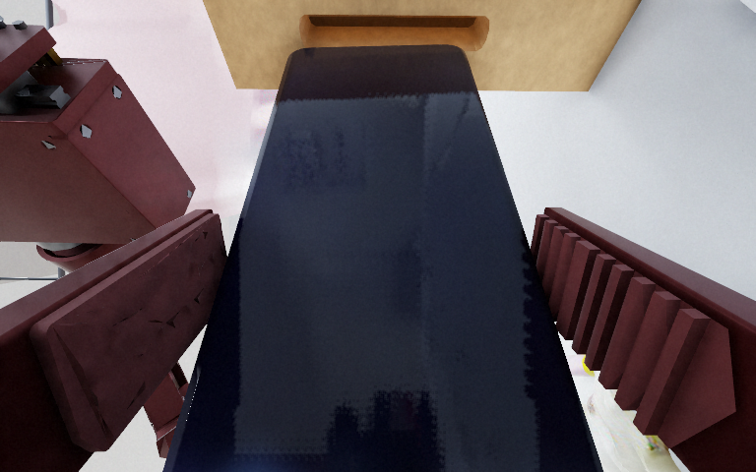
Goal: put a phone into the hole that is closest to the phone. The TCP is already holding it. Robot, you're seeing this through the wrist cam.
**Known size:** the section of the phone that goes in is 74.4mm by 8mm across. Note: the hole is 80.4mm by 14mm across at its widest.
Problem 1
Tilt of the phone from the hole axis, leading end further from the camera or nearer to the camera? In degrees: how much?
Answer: further, 0.3 degrees
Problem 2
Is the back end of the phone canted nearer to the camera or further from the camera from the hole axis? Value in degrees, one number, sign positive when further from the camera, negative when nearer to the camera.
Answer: -0.3
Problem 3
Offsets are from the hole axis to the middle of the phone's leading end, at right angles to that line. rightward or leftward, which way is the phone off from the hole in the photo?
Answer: leftward
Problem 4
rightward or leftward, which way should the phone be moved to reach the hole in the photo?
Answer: rightward
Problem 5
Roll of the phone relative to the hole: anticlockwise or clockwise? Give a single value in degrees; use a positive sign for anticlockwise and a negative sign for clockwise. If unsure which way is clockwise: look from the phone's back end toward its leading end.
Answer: 1.4
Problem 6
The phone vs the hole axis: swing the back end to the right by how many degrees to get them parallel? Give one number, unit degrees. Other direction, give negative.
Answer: -0.8
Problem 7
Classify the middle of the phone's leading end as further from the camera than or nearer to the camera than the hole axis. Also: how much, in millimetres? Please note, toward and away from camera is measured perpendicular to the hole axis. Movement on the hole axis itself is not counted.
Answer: further, 5.1 mm
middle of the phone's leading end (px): (376, 52)
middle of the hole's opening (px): (394, 33)
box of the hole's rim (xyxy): [299, 14, 489, 51]
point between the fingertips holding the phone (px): (379, 251)
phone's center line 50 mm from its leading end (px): (377, 124)
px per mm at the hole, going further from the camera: 2.5
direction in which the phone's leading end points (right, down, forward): [-0.01, -0.82, 0.57]
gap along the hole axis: 5.1 mm
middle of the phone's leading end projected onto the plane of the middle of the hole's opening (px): (376, 46)
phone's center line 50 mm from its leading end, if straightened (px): (375, 125)
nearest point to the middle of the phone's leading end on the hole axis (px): (394, 39)
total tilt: 0.8 degrees
